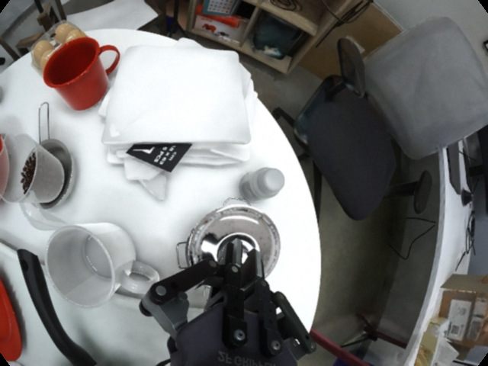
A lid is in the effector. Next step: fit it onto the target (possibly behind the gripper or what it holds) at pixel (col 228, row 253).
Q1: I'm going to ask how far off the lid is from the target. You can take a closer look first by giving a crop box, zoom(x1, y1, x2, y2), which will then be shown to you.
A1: zoom(160, 170, 310, 320)
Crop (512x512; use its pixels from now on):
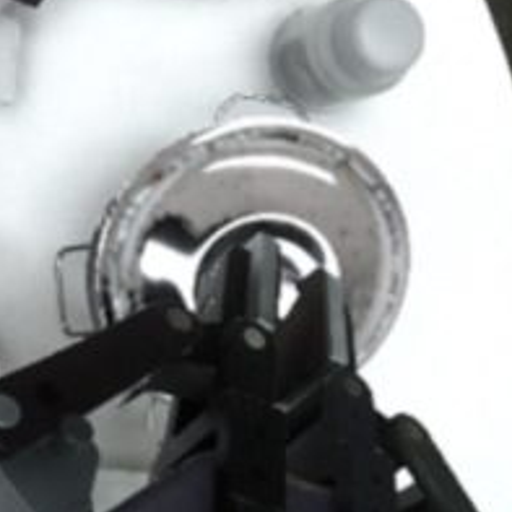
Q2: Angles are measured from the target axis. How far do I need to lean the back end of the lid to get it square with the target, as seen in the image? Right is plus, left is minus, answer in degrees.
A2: 4°
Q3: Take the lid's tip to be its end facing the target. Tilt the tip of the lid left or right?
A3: Left
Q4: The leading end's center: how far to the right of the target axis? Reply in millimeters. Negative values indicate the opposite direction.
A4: 0.7
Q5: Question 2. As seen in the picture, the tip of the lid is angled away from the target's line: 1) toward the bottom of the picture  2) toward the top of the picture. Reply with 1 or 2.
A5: 2
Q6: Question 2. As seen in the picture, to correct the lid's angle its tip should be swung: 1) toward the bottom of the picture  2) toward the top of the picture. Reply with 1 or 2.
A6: 1
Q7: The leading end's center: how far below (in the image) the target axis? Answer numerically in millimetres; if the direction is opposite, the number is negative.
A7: -8.3
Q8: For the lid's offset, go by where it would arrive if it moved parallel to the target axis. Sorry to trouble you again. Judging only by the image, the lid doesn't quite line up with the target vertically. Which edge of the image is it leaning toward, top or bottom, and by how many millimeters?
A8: Top, 8.3 mm
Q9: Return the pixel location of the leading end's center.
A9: [259, 275]
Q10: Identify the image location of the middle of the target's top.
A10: [231, 282]
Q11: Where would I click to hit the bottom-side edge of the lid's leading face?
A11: [255, 413]
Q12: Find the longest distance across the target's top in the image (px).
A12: 281
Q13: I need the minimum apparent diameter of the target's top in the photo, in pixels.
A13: 271
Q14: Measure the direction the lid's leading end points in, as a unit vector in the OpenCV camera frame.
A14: [-0.23, -0.01, 0.97]
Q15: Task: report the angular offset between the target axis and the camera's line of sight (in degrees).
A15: 16
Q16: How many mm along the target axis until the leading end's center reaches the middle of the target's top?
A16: Can't tell exactly from this far: probably 27 to 53 mm. A closer look would help.
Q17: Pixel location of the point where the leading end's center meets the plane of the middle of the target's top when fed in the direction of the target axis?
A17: [233, 259]
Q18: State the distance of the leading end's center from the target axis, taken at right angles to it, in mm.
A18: 8.3
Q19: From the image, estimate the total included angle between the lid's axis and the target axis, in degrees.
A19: 11
